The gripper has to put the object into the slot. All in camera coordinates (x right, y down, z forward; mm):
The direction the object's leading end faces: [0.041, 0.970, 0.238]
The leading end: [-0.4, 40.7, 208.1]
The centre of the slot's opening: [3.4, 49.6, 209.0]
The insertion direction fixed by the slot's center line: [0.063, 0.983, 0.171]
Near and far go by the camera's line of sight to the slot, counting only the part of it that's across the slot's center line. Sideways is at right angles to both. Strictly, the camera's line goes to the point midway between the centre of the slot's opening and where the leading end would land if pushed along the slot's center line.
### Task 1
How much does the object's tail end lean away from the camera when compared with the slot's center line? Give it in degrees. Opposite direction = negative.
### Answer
-4
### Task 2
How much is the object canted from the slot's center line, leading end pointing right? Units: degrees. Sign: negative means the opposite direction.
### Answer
-1
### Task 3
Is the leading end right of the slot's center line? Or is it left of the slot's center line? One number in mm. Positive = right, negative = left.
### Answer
-3.2
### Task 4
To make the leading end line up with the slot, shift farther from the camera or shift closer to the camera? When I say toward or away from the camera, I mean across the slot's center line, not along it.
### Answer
Closer
